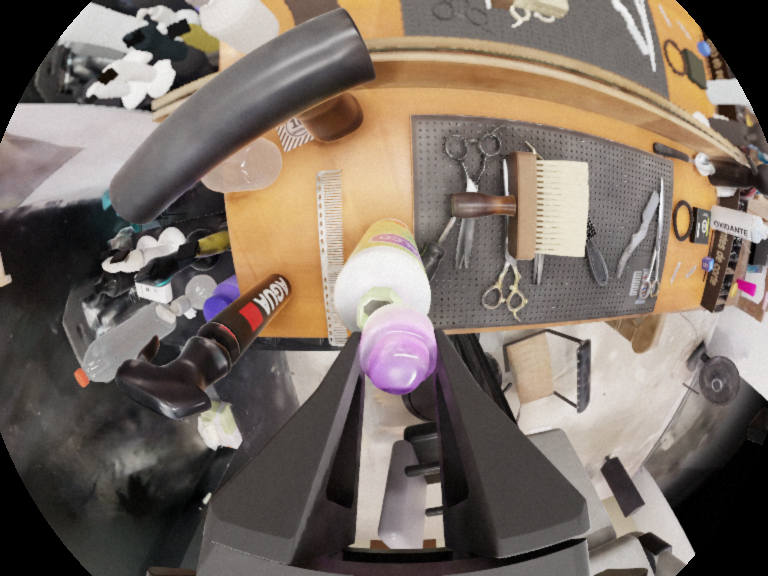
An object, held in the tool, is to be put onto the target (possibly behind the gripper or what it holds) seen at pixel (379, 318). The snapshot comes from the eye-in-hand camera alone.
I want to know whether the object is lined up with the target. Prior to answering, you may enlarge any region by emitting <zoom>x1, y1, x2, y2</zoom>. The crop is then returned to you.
<zoom>300, 250, 470, 420</zoom>
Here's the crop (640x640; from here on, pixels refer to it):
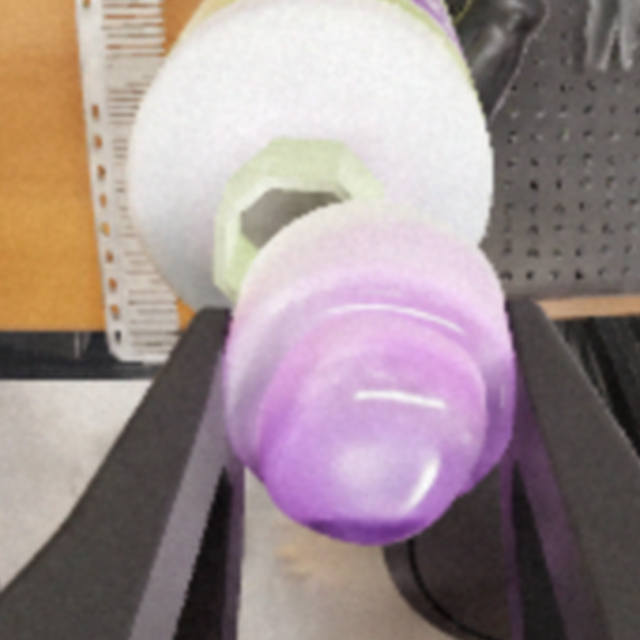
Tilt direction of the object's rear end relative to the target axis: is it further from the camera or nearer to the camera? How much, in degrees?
0°
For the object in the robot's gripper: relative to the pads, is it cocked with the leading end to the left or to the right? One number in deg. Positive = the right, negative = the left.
1
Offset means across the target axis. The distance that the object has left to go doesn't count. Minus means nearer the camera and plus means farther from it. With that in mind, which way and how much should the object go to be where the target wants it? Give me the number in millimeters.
+4 mm
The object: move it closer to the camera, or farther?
Farther
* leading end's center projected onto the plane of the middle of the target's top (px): x=370, y=235
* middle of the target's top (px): x=298, y=258
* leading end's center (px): x=370, y=317
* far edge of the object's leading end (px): x=362, y=426
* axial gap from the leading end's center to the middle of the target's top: 20 mm
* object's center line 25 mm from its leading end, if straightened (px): x=372, y=463
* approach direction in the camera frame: [0.04, -0.34, 0.94]
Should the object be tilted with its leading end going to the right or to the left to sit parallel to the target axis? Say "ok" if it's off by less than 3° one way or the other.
ok
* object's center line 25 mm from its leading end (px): x=367, y=461
